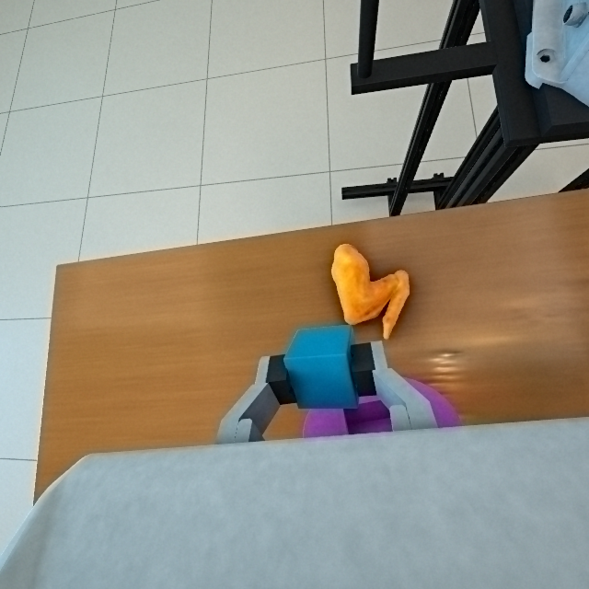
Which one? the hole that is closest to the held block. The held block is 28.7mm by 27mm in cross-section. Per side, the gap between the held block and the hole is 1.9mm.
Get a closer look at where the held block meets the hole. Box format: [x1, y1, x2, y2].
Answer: [230, 280, 440, 490]
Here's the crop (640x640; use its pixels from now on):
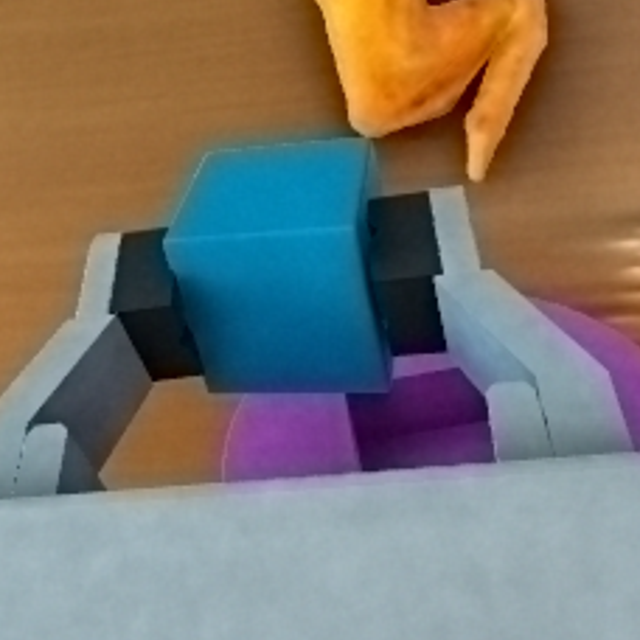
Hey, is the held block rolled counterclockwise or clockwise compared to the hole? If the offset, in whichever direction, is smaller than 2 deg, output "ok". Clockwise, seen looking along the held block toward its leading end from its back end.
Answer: Clockwise
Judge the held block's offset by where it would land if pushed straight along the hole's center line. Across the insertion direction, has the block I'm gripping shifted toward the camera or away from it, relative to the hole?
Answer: It has shifted toward the camera.
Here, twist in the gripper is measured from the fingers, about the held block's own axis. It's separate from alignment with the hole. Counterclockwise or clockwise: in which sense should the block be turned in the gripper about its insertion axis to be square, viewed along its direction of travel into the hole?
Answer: Counterclockwise
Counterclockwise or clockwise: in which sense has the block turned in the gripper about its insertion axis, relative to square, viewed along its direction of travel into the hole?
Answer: Clockwise
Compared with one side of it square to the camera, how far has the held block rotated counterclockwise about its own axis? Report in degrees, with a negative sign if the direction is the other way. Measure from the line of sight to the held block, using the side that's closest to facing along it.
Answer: -17
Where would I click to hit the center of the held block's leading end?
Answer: x=309, y=336
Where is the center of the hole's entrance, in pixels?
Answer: x=446, y=433
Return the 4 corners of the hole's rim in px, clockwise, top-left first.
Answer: x=343, y=387, x=514, y=357, x=573, y=490, x=366, y=523
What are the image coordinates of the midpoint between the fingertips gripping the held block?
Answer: x=281, y=230
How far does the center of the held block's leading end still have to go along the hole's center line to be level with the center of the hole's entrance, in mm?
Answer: 27 mm
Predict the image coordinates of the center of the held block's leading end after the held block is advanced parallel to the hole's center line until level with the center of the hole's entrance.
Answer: x=340, y=460
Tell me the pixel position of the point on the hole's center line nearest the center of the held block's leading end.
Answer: x=421, y=307
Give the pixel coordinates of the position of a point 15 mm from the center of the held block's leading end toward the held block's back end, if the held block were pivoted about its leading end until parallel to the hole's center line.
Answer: x=290, y=260
